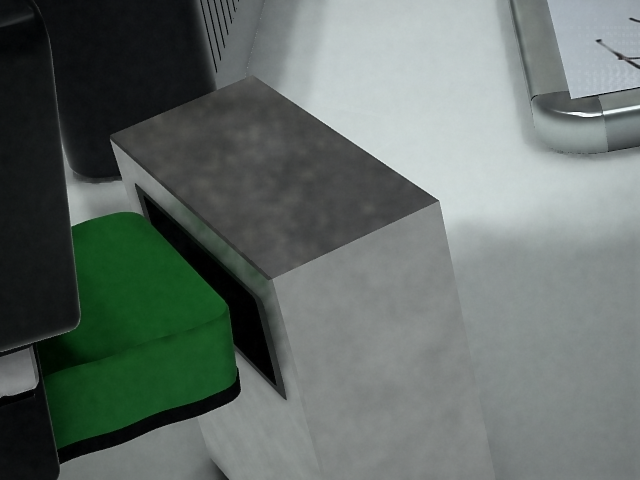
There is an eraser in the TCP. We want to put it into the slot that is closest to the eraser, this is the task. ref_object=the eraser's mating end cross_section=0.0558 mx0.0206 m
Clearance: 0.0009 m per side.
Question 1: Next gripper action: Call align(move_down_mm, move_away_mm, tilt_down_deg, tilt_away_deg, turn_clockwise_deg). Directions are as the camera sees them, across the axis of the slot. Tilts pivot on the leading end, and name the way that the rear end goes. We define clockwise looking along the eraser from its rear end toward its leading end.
align(-0.5, 5.2, 6, 2, 0)

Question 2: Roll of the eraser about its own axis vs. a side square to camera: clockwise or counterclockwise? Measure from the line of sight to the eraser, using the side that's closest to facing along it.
clockwise

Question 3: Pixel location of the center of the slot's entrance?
(207, 287)

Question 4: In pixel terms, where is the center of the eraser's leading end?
(191, 297)

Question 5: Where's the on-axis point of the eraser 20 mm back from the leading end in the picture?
(99, 327)

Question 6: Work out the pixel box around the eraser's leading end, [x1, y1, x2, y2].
[140, 207, 247, 394]

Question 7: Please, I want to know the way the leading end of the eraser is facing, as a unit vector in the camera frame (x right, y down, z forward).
[0.89, -0.29, 0.35]

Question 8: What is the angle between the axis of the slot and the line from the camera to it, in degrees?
76

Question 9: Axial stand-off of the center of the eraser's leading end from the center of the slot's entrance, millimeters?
5.2 mm

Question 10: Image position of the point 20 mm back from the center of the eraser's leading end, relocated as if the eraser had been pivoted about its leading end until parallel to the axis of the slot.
(103, 338)

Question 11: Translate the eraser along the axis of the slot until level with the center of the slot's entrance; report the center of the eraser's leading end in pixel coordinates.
(214, 286)

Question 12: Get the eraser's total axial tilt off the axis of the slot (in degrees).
7
